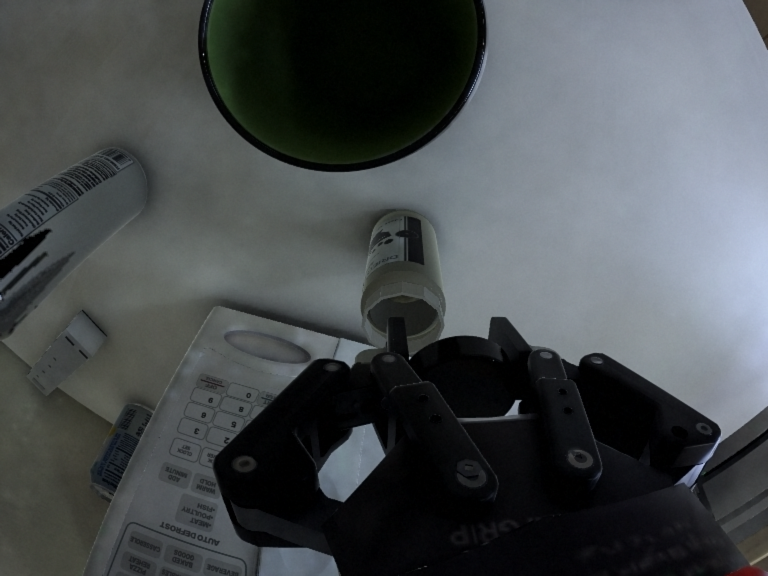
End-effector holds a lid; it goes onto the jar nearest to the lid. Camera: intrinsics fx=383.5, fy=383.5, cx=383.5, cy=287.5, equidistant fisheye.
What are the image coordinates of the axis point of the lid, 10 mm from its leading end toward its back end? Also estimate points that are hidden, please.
(460, 398)
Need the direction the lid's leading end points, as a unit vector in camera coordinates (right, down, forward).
[-0.01, -0.50, 0.87]
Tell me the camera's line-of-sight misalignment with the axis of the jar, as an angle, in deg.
41°
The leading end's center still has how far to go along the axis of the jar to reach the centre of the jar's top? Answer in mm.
35.5 mm
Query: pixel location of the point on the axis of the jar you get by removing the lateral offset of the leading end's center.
(402, 384)
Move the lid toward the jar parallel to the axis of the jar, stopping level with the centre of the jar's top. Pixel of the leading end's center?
(449, 322)
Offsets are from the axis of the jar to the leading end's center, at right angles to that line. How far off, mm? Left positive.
-21.6 mm
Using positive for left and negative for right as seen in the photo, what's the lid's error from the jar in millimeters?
-21.6 mm
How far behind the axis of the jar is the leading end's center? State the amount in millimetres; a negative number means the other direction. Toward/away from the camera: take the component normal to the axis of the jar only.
-0.6
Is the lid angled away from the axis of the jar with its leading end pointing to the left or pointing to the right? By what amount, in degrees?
Left, 4°
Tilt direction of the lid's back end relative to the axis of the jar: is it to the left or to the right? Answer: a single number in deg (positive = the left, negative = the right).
-4
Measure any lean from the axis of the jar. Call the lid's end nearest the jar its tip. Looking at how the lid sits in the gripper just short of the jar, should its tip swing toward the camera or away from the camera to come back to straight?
Its tip should swing 4° toward the camera.
